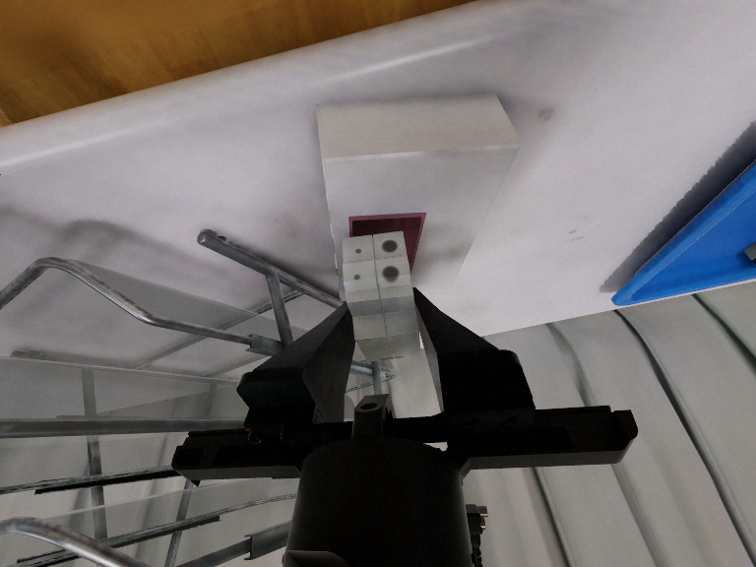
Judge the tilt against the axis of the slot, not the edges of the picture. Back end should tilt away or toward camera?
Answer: away
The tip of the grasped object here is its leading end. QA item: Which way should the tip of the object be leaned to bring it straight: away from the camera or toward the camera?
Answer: The tip should be leaned 3.6° toward the camera.
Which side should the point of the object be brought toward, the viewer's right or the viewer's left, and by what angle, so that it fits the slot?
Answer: The viewer's left, 3.2°
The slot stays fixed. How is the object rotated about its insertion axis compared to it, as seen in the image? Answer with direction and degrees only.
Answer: counterclockwise 10.1 degrees
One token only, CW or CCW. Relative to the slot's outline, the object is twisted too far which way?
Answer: CCW
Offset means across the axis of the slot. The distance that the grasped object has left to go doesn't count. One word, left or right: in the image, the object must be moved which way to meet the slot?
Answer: right
